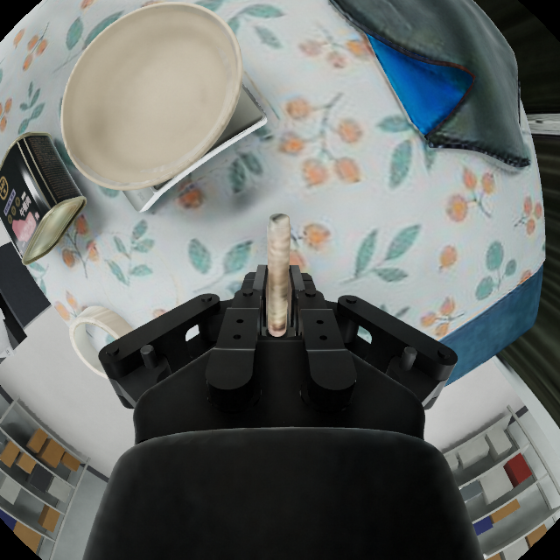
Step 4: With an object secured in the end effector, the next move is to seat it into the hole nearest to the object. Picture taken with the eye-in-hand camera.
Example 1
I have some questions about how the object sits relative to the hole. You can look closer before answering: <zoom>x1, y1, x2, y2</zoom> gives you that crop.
<zoom>240, 270, 340, 370</zoom>
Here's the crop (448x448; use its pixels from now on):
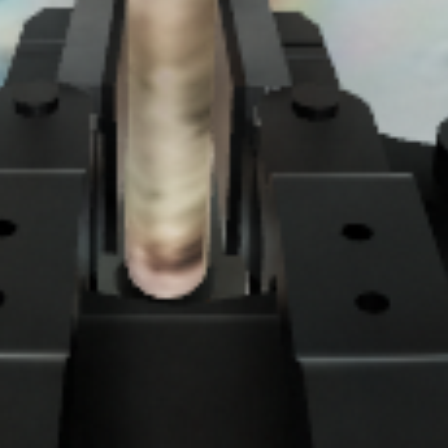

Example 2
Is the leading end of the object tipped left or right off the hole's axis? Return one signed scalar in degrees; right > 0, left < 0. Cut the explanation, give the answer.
-0.5

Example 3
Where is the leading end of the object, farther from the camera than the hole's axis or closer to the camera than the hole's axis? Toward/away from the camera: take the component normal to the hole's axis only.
closer

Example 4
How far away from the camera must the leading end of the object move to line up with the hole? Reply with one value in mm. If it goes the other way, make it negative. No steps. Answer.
3.9

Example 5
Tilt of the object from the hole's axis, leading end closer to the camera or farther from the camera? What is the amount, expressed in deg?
farther, 9.2°

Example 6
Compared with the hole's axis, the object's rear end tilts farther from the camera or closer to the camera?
closer

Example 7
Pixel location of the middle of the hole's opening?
[165, 278]

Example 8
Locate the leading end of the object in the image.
[166, 281]

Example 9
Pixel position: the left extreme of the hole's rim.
[113, 278]

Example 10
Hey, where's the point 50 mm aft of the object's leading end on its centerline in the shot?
[171, 16]

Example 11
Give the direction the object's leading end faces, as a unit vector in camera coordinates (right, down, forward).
[-0.02, 0.83, 0.56]

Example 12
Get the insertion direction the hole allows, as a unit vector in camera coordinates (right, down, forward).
[-0.01, 0.91, 0.42]

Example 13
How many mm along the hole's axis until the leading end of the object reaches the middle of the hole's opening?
2.4 mm

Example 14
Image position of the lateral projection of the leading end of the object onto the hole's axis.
[166, 267]

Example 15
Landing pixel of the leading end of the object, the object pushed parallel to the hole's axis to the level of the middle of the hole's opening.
[166, 292]
